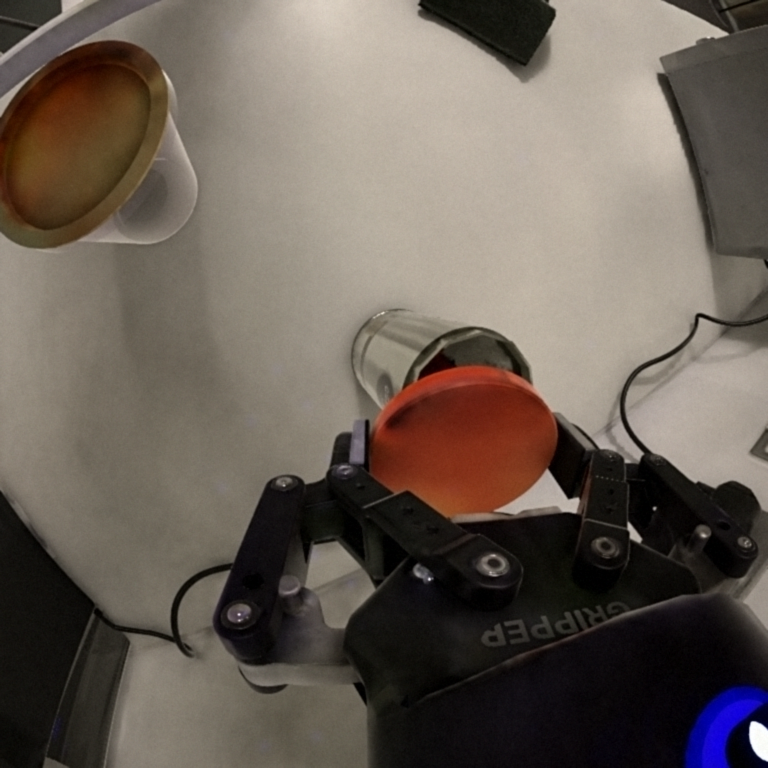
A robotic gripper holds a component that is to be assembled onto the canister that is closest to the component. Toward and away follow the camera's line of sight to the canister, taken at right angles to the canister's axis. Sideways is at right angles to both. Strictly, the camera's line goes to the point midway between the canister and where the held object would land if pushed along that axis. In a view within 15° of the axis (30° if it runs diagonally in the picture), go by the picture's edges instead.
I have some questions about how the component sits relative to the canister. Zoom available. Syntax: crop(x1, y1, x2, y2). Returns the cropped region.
crop(210, 180, 630, 600)
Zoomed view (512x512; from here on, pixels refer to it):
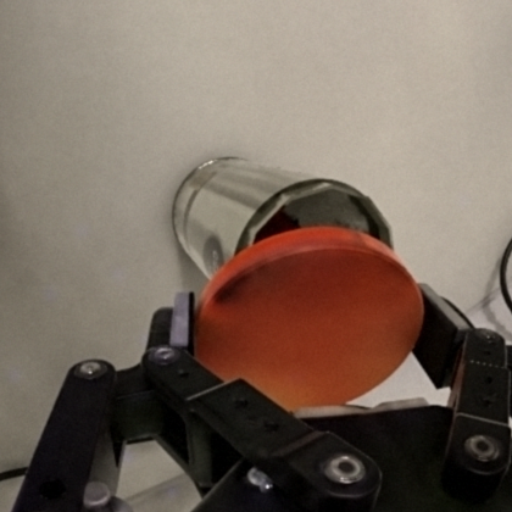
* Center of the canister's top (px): [325, 273]
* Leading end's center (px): [306, 323]
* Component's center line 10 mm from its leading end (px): [312, 344]
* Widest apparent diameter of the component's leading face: 223 px
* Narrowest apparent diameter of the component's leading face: 160 px
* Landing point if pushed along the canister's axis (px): [278, 298]
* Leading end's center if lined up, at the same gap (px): [359, 294]

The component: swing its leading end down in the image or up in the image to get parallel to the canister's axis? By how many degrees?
Down, 23°

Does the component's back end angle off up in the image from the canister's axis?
No

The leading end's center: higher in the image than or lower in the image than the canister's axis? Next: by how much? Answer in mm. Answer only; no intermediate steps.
Lower, 19 mm

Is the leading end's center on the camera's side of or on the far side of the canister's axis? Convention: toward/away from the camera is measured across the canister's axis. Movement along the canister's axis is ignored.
Camera's side

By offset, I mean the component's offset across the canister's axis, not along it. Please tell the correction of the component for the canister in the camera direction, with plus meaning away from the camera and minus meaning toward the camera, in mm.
+11 mm
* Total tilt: 23°
